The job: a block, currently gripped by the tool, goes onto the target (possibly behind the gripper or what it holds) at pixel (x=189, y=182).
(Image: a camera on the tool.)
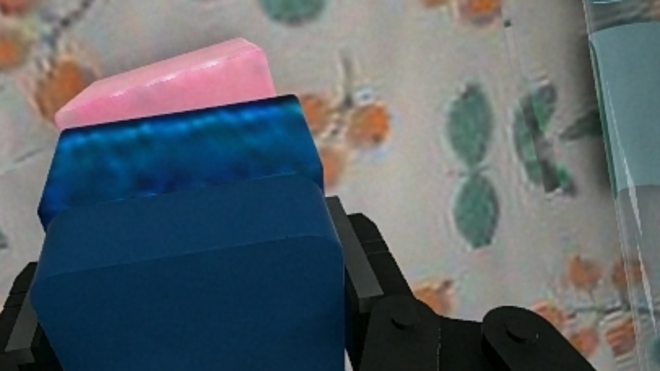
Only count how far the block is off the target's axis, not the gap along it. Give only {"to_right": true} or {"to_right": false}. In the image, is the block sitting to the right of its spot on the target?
{"to_right": true}

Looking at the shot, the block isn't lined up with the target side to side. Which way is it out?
Right

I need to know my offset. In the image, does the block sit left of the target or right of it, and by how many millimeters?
Right of it, 2 mm

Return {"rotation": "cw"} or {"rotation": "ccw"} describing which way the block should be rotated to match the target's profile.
{"rotation": "ccw"}

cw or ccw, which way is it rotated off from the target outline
cw

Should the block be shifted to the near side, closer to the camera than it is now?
No

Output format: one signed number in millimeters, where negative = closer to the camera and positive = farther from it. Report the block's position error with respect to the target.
-1

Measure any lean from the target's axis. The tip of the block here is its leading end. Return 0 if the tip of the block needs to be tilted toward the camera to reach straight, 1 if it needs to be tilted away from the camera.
1

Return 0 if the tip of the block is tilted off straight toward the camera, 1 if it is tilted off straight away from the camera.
0
